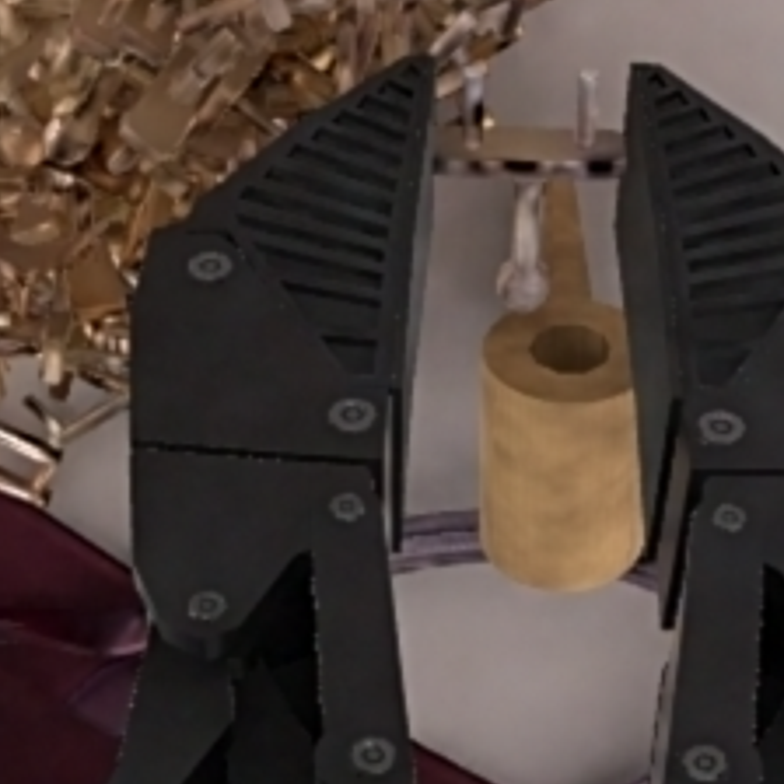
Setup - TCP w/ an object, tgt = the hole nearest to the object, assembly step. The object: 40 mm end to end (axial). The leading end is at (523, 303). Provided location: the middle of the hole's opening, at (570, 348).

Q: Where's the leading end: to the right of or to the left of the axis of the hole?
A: left
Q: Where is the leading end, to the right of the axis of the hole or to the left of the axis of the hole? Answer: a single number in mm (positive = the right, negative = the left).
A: -6.9
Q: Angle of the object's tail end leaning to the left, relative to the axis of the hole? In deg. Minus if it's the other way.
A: -1
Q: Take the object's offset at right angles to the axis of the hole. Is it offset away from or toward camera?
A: Away
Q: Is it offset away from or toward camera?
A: Away
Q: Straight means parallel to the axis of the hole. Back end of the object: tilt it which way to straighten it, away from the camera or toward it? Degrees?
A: Away from the camera, 5°
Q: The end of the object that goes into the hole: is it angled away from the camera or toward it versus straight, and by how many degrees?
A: Away from the camera, 5°
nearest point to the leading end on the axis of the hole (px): (570, 336)
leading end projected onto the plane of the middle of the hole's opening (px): (523, 316)
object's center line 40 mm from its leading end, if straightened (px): (527, 57)
